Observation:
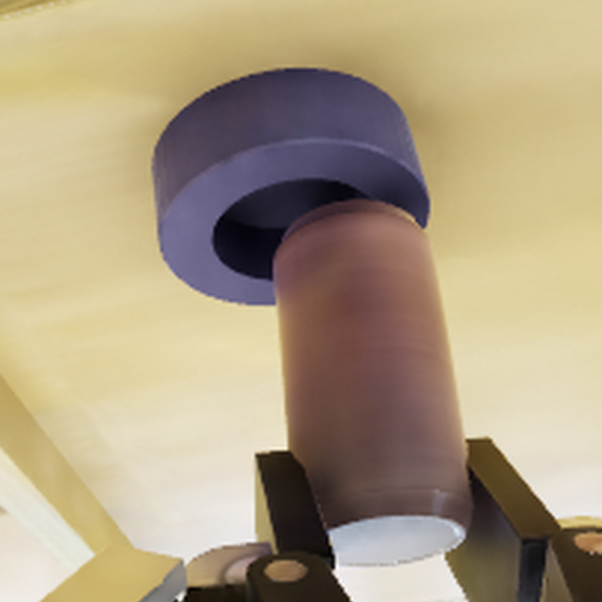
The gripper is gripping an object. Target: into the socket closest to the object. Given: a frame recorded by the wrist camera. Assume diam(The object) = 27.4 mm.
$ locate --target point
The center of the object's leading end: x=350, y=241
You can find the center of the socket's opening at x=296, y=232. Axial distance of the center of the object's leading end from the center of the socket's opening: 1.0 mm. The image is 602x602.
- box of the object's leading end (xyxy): [278, 197, 421, 281]
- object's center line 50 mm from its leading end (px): x=384, y=517
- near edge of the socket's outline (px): x=283, y=181
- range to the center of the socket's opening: 18.3 cm
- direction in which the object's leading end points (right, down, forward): [-0.02, -0.88, 0.48]
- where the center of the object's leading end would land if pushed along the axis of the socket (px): x=349, y=237
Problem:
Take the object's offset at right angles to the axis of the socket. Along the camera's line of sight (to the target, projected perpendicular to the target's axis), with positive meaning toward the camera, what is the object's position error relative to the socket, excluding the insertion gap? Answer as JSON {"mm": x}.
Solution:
{"mm": -4.3}
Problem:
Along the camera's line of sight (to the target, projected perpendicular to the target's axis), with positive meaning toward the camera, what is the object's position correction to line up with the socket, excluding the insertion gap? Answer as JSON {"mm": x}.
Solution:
{"mm": 4.3}
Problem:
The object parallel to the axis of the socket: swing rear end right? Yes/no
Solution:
yes
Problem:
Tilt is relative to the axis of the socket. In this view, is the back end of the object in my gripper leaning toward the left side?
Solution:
Yes
